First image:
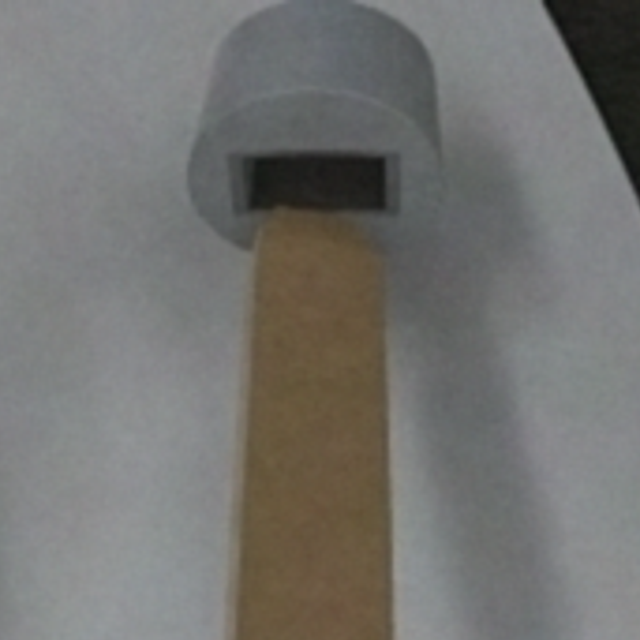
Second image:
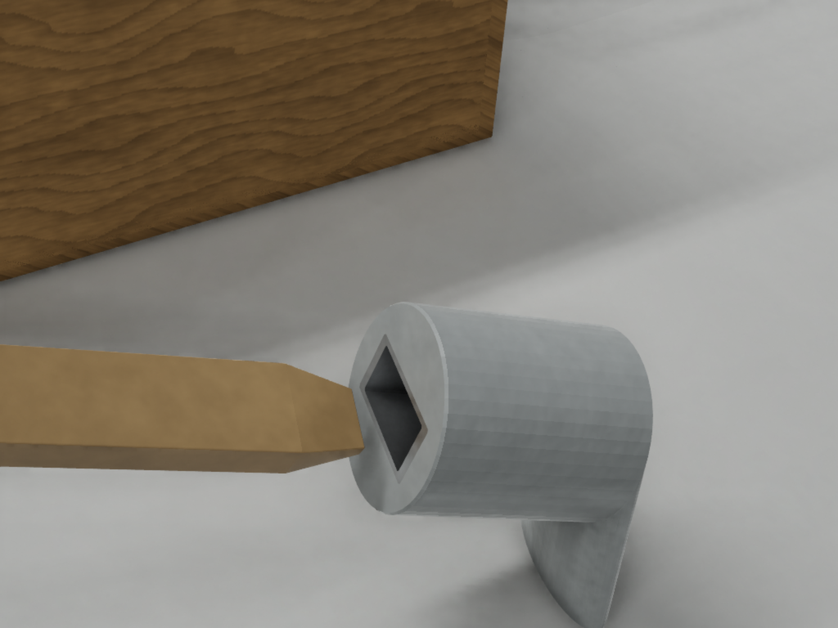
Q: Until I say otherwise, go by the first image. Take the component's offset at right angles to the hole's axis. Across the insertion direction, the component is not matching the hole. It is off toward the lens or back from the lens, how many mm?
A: Back from the lens, 3.9 mm.
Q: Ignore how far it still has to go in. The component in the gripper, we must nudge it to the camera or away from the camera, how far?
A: To the camera, 3.9 mm.
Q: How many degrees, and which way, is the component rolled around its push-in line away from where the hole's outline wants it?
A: 16° clockwise.
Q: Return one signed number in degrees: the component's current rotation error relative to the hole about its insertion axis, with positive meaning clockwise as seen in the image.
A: 16
